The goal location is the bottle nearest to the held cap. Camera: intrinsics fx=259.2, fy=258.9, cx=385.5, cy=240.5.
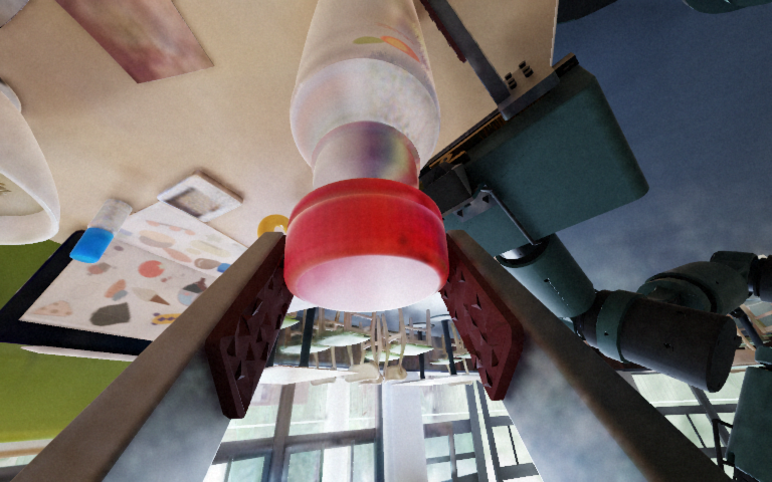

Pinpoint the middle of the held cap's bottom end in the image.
(367, 231)

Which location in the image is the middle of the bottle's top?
(366, 197)

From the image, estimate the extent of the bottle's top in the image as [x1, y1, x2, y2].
[312, 154, 419, 227]

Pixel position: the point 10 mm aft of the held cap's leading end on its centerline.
(368, 263)

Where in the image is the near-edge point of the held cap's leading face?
(367, 176)

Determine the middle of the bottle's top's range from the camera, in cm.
9.1 cm

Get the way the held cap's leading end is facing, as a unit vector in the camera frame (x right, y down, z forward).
[-0.06, -0.84, 0.53]

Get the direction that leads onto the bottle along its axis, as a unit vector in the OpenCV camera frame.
[-0.04, -0.84, 0.54]

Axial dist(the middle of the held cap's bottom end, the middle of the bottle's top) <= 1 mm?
No

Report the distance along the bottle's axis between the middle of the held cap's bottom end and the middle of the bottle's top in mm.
19.5 mm

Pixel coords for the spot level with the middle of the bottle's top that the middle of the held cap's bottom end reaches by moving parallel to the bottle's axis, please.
(367, 180)

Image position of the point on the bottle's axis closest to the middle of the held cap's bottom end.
(366, 245)

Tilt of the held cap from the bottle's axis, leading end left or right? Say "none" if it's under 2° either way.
none

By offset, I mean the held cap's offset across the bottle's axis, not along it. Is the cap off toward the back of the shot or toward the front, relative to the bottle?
Toward the front

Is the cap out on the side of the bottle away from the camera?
No
